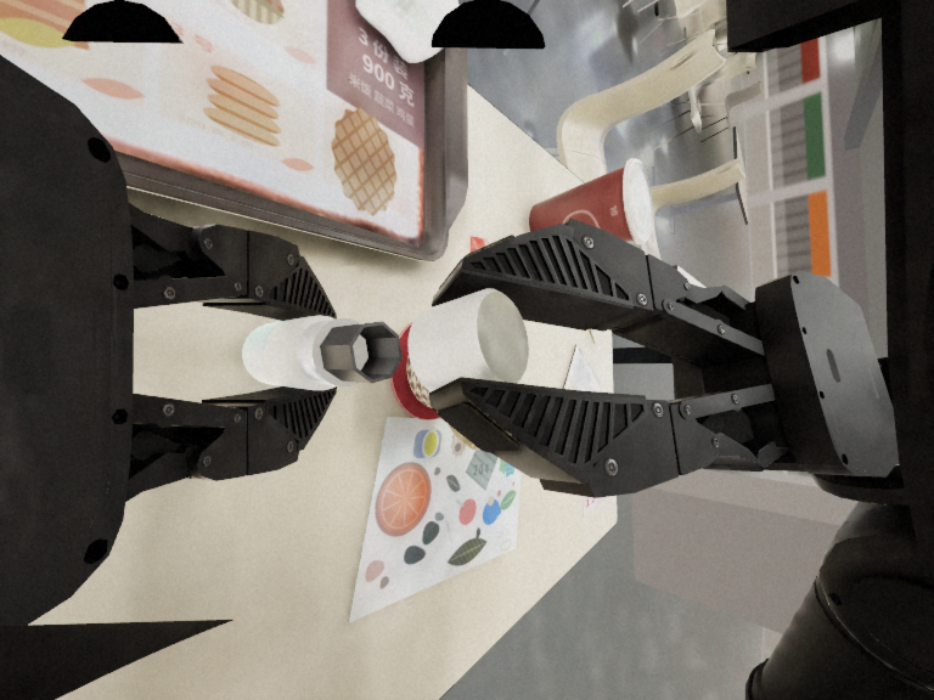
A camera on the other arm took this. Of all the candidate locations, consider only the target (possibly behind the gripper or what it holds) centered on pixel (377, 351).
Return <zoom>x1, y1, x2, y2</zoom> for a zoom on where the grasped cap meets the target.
<zoom>310, 240, 550, 480</zoom>
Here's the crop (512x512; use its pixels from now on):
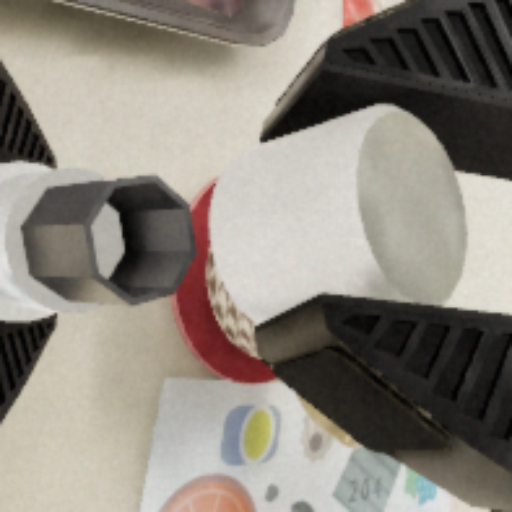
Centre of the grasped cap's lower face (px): [281, 238]
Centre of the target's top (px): [144, 239]
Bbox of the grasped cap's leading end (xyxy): [209, 146, 341, 334]
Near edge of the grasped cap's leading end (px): [209, 239]
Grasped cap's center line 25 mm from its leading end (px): [412, 208]
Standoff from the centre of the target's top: 33.7 mm
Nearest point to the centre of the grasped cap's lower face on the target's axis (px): [270, 236]
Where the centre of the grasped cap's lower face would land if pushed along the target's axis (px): [155, 240]

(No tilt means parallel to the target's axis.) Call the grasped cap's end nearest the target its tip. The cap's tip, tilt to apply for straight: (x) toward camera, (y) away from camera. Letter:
y

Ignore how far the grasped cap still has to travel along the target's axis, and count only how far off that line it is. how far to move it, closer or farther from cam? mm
closer, 2.5 mm

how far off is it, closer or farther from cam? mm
farther, 2.5 mm
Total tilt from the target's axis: 10°
